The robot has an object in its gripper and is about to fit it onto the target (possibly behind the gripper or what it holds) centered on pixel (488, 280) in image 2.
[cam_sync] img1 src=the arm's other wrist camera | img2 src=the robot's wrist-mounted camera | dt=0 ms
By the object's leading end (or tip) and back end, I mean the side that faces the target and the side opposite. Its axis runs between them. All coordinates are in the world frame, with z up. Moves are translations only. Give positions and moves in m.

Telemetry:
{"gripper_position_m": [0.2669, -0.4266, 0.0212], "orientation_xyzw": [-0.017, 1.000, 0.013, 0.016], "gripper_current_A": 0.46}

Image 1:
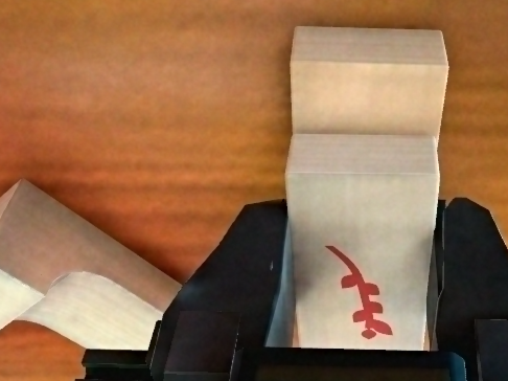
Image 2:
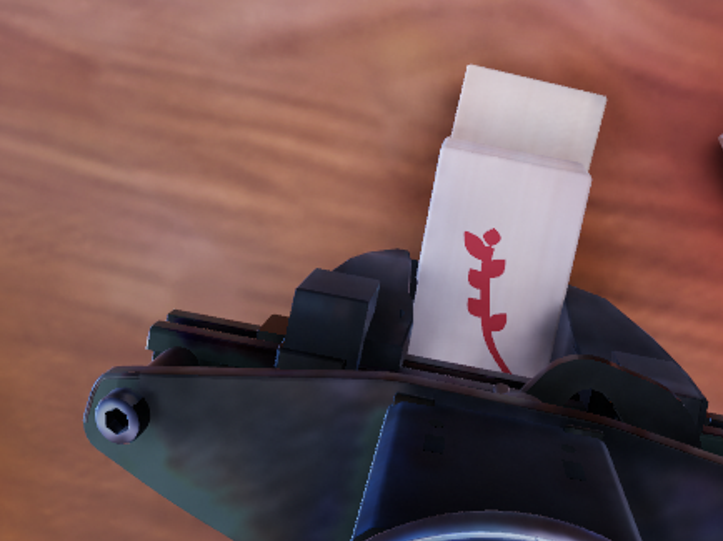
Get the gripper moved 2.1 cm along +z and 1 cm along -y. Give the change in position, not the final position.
[0.0000, -0.0100, 0.0210]
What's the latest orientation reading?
[-0.017, 1.000, 0.013, 0.016]
